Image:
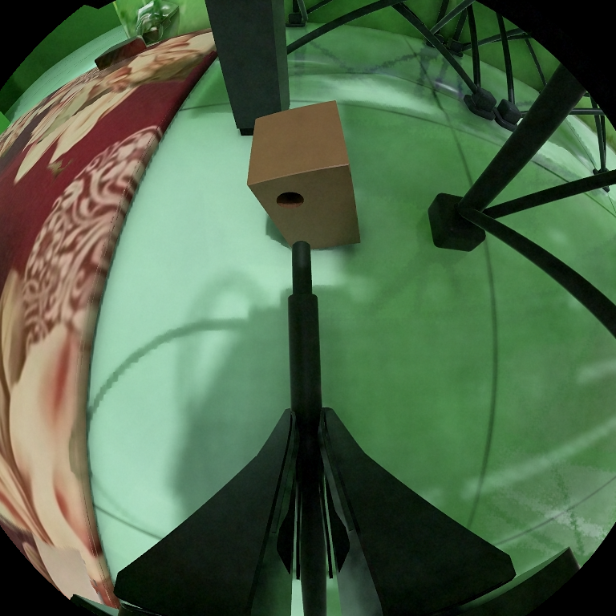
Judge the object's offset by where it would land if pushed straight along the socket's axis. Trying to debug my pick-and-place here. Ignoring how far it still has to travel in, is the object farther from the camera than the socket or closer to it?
Closer
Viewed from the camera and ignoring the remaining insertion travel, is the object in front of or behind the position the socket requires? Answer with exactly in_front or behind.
in_front
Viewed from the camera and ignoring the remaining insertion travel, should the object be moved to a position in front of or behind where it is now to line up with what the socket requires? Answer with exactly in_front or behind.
behind
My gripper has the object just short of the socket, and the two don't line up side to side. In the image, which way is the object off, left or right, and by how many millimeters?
Right, 4.3 mm
